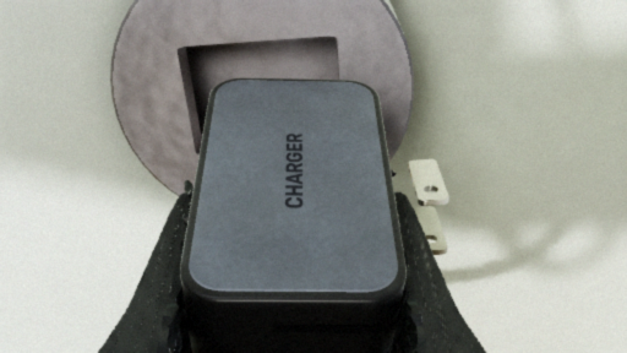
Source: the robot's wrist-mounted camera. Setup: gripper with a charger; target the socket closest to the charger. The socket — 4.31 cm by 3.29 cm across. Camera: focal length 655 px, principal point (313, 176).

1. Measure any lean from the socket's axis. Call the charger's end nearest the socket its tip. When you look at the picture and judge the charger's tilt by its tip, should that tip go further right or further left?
The tip should go further right.
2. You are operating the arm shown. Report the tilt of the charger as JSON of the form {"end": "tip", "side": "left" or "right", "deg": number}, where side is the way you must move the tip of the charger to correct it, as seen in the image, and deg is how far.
{"end": "tip", "side": "right", "deg": 2}
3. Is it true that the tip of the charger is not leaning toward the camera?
No
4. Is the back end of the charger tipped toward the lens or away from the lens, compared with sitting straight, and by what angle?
Away from the lens, 12°
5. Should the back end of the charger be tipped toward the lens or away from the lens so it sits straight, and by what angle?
Toward the lens, 12°
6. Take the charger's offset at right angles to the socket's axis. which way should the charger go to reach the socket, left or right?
left
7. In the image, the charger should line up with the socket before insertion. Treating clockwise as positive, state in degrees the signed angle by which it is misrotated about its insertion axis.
+6°
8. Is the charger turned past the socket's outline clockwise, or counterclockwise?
clockwise
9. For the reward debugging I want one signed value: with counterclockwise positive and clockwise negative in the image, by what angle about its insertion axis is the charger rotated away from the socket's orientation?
-6°
